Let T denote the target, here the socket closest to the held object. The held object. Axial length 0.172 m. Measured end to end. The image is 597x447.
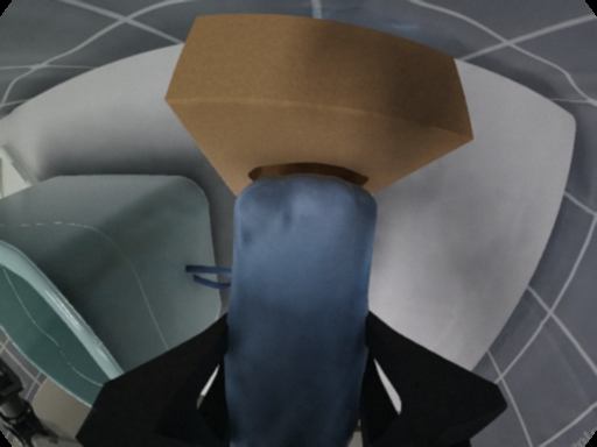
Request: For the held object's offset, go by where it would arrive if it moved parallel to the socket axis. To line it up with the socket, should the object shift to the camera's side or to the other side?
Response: the other side
